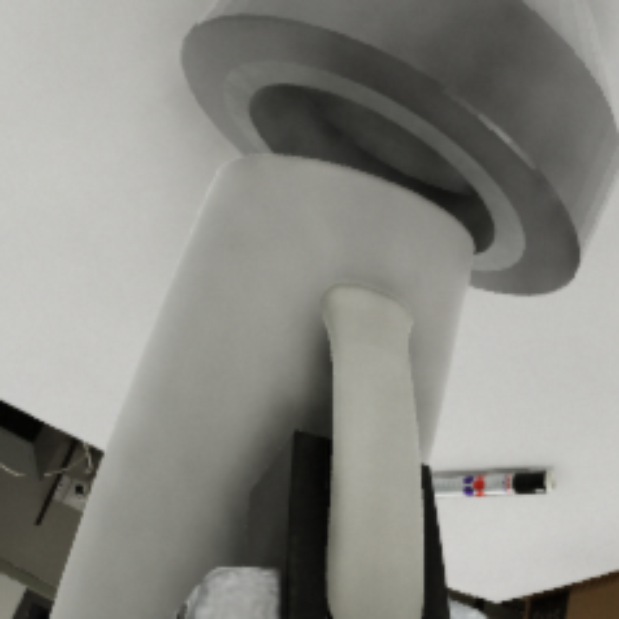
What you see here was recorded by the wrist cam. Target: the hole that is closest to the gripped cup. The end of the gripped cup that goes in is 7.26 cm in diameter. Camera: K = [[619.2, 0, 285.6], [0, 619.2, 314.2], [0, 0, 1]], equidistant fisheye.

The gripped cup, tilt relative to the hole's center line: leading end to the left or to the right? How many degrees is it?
14° left
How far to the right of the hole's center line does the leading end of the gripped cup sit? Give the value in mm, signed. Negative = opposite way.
0
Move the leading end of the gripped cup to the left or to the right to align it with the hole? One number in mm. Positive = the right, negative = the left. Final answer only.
0
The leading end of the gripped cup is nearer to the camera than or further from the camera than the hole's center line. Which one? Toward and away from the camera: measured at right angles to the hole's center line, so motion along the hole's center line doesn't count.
further
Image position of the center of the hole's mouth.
(367, 177)
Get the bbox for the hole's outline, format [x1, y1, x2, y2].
[248, 84, 494, 255]
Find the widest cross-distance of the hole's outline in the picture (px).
283
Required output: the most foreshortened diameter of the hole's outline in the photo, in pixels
101
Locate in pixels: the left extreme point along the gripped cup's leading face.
(217, 173)
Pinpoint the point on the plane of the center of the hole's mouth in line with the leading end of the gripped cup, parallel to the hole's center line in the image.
(365, 180)
